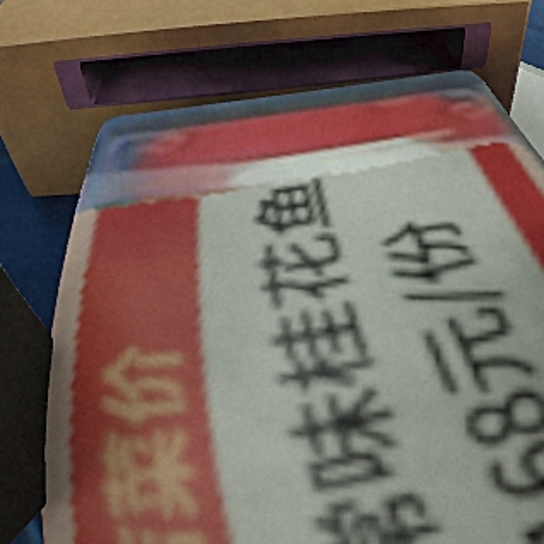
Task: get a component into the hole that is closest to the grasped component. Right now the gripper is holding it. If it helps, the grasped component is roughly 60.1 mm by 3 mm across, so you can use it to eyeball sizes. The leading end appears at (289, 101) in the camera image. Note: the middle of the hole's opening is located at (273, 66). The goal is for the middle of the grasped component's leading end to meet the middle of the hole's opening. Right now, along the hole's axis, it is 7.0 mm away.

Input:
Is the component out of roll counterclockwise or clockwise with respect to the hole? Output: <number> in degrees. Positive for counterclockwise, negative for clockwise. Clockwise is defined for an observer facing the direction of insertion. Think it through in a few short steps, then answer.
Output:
Across its leading end, its midline runs from (110, 124) to (468, 75)
Matched to the hole, that would run from (108, 120) to (468, 80)
So it's rolled about 2° counterclockwise
Answer: 2
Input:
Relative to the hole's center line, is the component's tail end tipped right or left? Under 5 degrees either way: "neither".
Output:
neither
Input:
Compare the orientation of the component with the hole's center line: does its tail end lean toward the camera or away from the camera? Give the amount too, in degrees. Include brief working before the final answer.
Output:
Leading end at (289, 101)
50 mm back along its center line: (366, 425)
If it were straight, that would be at (363, 434)
The difference has a component of 7.8 px toward the camera
At about 3.26 px/mm, that's 7.8 / 3.26 = 2.4 mm
Its tail end leans asin(2.4 / 50) = 3° that way, so its leading end points away from the camera
Answer: 3 degrees toward
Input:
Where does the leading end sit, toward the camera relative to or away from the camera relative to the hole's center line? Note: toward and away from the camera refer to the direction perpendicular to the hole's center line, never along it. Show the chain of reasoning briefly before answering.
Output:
Leading end at (289, 101), hole at (273, 66)
Gap along the axis ≈ 7.0 mm
Pushed straight in, it lands at (286, 75)
Its miss has a component of 11.1 px away from the camera
Scale that way ≈ 5.24 px/mm
Offset = 11.1 / 5.24 = 2.1 mm
Answer: Away
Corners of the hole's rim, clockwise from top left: (78, 62), (465, 27), (461, 67), (91, 104)
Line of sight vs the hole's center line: 32 degrees
